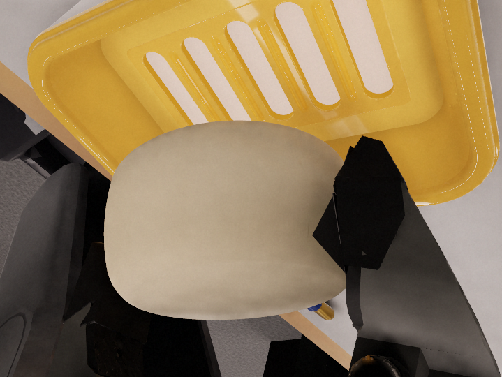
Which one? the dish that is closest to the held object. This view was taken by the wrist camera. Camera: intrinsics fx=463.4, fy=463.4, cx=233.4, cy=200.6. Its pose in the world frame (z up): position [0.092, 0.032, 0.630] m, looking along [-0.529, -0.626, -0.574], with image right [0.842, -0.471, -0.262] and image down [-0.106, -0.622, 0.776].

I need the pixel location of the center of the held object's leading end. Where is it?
(229, 183)

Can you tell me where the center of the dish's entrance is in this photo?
(241, 129)

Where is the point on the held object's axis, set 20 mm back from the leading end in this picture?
(233, 248)

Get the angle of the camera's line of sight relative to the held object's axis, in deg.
61.3°

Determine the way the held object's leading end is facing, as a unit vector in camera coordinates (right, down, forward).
[-0.05, -0.89, 0.45]

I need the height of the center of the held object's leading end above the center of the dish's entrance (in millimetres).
17.8 mm

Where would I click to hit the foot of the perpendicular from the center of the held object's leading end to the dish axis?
(225, 172)

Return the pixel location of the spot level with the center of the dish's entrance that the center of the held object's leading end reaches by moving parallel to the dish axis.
(245, 140)

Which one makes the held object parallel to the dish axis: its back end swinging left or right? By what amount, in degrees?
left, 19.9°

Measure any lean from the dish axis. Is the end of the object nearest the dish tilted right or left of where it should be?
left

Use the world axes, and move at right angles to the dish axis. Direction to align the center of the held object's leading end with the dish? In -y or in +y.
+y

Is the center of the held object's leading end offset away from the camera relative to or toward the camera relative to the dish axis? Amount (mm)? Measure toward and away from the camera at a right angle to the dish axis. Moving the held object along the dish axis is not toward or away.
away, 4.0 mm

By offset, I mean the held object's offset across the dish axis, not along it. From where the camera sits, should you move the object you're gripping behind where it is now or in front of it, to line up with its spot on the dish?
In front

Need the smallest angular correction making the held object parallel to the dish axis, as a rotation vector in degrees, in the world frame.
[-18, -11, 0]

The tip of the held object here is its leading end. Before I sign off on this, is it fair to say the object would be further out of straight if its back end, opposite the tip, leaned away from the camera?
Yes

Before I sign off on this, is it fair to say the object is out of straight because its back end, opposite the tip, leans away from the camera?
Yes

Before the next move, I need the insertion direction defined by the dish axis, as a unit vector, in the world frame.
[0.00, 0.00, -1.00]
